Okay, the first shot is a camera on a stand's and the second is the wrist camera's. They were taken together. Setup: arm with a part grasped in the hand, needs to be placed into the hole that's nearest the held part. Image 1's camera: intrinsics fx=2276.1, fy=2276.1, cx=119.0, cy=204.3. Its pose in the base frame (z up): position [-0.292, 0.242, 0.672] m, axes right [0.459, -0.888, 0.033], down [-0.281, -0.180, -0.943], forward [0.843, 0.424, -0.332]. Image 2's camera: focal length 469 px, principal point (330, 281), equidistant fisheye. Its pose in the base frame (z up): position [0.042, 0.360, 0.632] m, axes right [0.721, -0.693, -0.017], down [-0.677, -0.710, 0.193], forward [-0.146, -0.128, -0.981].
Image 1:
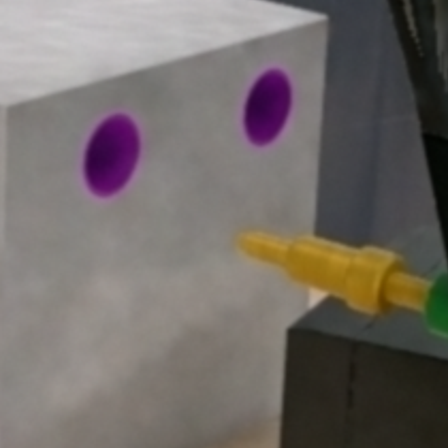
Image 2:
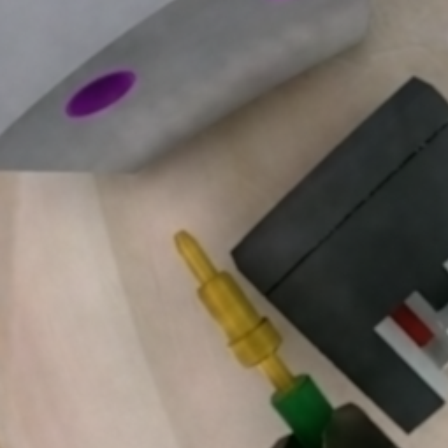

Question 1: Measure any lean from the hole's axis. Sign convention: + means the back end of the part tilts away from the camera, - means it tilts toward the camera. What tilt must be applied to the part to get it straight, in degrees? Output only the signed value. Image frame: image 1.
-4

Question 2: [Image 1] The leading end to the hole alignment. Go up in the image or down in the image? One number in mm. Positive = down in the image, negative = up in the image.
-6.7

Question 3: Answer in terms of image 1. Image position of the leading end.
(238, 240)

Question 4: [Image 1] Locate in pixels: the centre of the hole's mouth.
(111, 155)

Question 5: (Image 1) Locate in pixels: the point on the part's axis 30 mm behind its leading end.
(404, 289)

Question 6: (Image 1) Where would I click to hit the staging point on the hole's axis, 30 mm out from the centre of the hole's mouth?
(254, 200)

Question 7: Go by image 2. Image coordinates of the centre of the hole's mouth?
(101, 94)

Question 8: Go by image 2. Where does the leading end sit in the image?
(178, 232)

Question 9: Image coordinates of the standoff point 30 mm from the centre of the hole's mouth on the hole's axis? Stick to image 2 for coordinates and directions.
(176, 238)

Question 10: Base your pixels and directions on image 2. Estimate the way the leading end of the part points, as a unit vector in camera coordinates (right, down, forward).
[-0.55, -0.82, -0.16]

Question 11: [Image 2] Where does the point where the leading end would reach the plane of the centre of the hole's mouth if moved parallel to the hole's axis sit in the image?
(110, 105)

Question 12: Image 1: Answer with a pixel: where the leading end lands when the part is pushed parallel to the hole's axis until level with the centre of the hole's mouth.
(104, 196)

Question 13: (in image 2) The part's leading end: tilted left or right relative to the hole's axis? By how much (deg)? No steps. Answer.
Left, 4°
